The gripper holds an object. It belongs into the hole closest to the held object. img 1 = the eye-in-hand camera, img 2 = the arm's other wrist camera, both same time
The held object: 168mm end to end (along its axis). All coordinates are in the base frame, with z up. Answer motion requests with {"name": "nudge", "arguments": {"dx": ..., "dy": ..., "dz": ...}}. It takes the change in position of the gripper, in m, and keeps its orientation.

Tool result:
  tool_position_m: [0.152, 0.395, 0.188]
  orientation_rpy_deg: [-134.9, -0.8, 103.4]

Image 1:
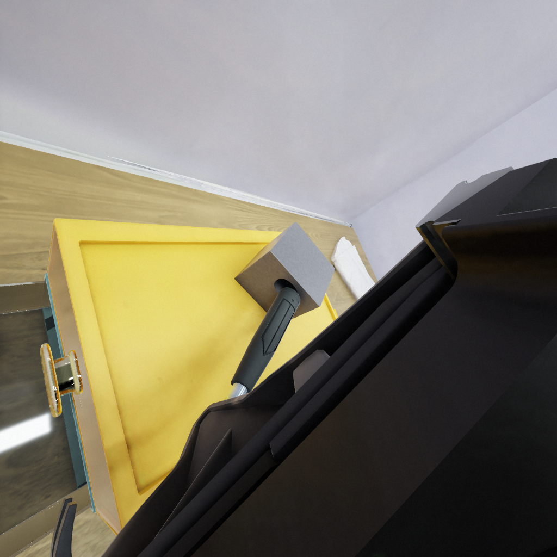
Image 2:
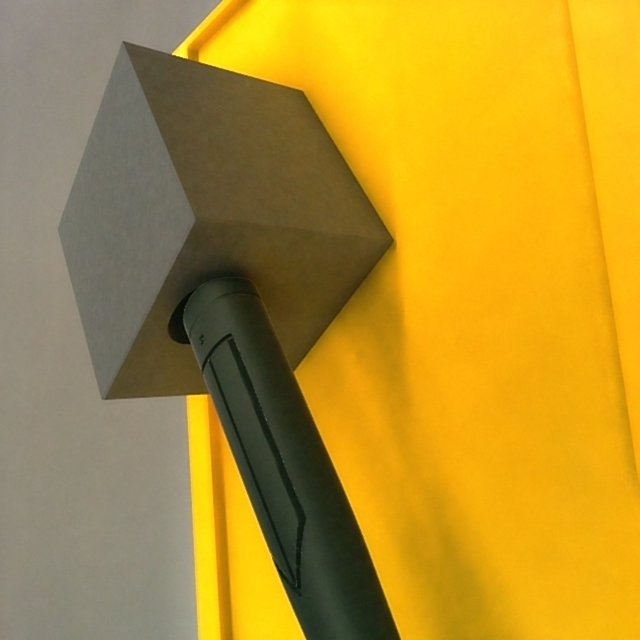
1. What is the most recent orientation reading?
[-134.9, -0.8, 103.4]
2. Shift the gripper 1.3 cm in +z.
{"name": "nudge", "arguments": {"dx": 0.000, "dy": 0.000, "dz": 0.013}}
